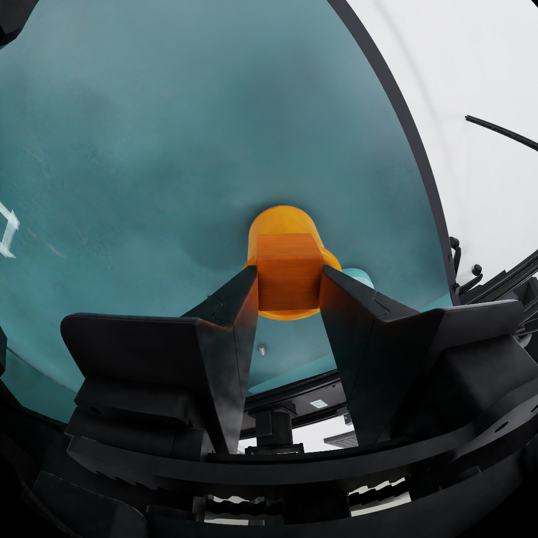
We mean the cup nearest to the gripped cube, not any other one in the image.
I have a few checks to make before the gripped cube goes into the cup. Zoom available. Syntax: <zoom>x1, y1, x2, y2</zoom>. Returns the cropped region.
<zoom>120, 60, 400, 340</zoom>
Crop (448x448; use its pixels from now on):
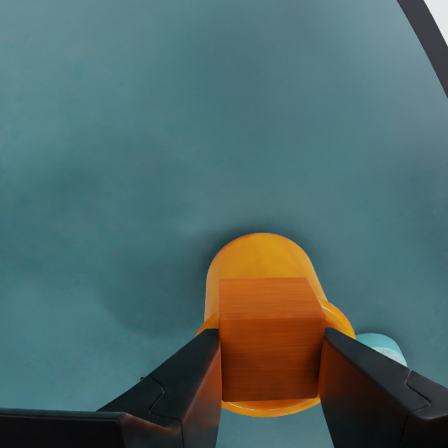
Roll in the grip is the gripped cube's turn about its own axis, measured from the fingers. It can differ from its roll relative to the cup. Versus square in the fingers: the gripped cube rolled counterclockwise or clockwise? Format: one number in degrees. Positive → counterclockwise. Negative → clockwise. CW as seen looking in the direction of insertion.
0.4
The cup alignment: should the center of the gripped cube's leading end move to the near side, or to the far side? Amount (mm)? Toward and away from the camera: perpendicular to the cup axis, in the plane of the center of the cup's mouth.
27.6 mm to the far side
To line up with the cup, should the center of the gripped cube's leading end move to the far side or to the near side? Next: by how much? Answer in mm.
27.6 mm to the far side
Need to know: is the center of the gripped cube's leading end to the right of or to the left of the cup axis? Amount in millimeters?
1.3 mm left
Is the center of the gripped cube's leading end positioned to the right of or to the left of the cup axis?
left
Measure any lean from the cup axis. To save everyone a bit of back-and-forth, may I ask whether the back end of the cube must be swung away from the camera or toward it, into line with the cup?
Away
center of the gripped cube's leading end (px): [262, 316]
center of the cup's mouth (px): [275, 365]
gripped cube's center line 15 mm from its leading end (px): [267, 341]
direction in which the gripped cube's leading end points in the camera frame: [-0.04, -0.48, 0.88]
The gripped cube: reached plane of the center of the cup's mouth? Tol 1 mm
no
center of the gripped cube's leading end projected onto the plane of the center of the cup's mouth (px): [260, 304]
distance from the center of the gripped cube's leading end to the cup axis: 27.6 mm
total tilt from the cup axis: 11.0 deg
